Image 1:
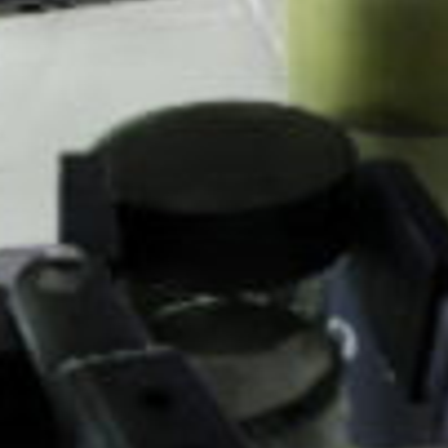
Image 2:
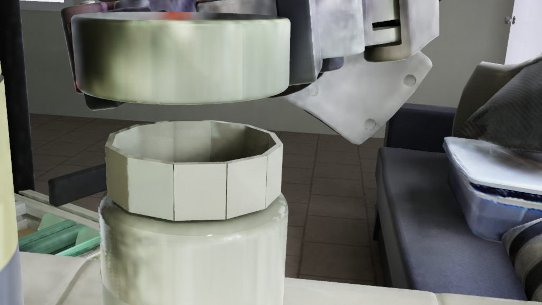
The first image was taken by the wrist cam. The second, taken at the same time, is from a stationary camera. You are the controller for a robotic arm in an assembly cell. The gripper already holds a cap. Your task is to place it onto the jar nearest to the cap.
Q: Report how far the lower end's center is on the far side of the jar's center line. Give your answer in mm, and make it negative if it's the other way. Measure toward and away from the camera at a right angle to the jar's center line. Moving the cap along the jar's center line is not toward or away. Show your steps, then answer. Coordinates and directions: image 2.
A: Image 2: lower end at (185, 85), jar at (194, 138)
Image 1: lower end at (223, 229), jar at (219, 296)
Let g be the gap along the axis, d the offset away from image 2's camera, and s the offset to the right in image 2
s ≈ -2.1 mm
In image 2 it looks 11.3 mm out along the axis: 0.97 g + 0.26 d = 11.3
In image 1 it looks 11.0 mm out along the axis: 0.84 g - 0.51 d - 0.19 s = 11.0
Solving: g = 11.9 mm, d = -1.1 mm
=> -1.1

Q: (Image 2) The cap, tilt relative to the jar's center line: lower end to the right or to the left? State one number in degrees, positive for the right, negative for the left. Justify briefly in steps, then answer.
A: Lower end at (185, 85)
10 mm back along its center line: (184, 37)
If it were straight, that would be at (185, 37)
The difference has a component of 1.2 px to the left
At about 4.89 px/mm, that's 1.2 / 4.89 = 0.2 mm
Its top leans asin(0.2 / 10) = 1° that way, so its lower end points to the right
=> 1

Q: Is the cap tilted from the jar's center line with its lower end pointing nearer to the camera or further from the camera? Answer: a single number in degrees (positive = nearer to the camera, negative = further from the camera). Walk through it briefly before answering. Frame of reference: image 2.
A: If it were straight, the cap would be seen about 81° from end-on
It's seen about 81° from end-on
Its top leans 81 - 81 = 0°
=> 0
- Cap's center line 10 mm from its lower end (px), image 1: (220, 174)
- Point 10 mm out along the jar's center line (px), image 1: (215, 245)
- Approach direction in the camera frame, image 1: [0.13, 0.91, 0.40]
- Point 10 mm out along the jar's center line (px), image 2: (195, 93)
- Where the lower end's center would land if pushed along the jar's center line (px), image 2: (185, 140)
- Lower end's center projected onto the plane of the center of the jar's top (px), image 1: (227, 290)
